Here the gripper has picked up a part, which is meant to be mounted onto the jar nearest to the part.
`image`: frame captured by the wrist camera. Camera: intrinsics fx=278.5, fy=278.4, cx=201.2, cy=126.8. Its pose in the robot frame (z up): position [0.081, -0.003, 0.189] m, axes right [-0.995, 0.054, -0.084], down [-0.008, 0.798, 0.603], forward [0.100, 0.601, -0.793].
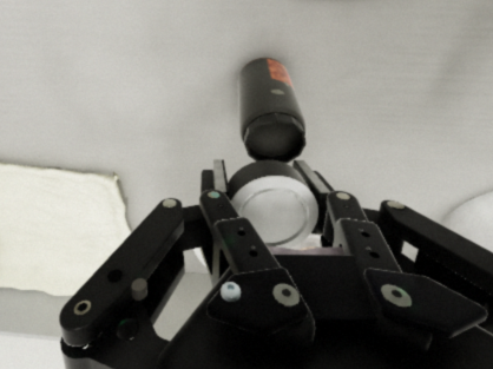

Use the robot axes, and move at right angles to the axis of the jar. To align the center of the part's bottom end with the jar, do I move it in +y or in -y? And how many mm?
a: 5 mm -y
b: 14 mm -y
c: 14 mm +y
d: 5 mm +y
a
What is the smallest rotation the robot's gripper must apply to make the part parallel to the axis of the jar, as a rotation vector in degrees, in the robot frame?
[-17, 6, 0]
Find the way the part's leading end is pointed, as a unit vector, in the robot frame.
[0.10, 0.29, -0.95]
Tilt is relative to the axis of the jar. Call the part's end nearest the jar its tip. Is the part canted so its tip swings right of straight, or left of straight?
Left
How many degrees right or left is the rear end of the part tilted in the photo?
9° right.
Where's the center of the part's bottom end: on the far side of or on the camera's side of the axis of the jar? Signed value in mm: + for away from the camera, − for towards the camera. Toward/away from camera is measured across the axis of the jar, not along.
+3
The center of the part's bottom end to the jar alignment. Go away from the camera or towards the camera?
towards
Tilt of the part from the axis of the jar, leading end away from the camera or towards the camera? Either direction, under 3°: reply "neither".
away
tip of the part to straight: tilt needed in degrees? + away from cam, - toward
-15°
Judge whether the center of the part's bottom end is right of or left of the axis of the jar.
left
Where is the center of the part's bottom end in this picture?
(264, 196)
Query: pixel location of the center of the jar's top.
(274, 144)
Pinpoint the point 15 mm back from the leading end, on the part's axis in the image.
(271, 215)
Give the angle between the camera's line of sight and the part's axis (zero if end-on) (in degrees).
36°
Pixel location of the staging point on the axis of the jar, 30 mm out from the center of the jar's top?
(282, 182)
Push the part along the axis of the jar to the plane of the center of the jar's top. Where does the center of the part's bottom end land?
(259, 150)
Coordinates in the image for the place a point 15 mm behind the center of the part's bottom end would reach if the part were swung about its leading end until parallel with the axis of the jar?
(267, 221)
